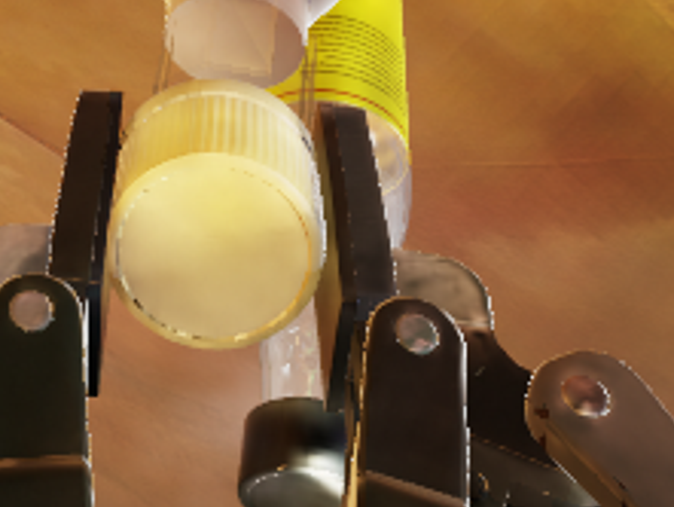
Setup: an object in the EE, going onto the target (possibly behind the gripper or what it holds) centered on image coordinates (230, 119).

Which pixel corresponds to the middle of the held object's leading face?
(215, 173)
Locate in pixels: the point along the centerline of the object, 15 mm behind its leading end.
(214, 234)
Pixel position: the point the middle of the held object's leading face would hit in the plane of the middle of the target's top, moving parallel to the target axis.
(220, 131)
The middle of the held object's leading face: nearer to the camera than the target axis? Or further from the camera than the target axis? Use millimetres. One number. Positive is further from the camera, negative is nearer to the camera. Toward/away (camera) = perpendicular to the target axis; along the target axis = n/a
3.2
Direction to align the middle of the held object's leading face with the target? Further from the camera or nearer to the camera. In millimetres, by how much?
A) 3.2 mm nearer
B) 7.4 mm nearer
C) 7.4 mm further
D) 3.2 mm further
A
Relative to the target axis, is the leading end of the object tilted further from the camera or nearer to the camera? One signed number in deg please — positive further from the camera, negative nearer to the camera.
21
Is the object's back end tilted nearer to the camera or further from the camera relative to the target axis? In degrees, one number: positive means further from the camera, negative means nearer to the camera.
-21
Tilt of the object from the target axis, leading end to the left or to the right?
left
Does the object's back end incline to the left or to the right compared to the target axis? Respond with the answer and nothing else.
right
